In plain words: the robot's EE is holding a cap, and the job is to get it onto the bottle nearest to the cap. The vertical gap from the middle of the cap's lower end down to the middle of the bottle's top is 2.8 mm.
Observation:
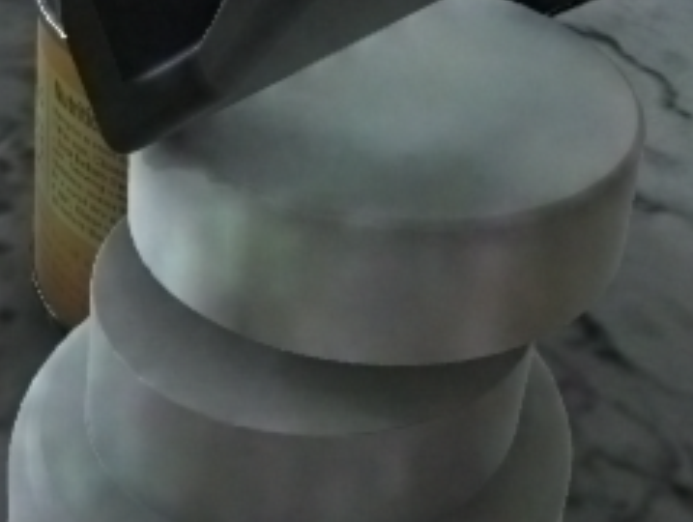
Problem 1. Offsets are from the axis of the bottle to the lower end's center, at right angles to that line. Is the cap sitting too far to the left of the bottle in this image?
No
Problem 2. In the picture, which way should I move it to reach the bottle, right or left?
left
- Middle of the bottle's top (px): (328, 275)
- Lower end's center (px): (387, 210)
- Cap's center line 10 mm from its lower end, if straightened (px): (400, 125)
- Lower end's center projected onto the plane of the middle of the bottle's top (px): (383, 233)
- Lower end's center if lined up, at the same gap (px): (332, 251)
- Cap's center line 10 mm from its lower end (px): (399, 124)
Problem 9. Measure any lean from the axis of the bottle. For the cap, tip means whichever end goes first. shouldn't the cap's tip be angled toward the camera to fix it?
no
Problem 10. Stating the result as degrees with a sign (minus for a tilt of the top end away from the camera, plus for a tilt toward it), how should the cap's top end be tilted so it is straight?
+1.6°
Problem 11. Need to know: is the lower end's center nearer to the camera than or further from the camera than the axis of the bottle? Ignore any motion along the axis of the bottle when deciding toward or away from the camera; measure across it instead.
Further
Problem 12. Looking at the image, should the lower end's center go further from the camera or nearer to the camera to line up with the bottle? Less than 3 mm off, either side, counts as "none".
Nearer
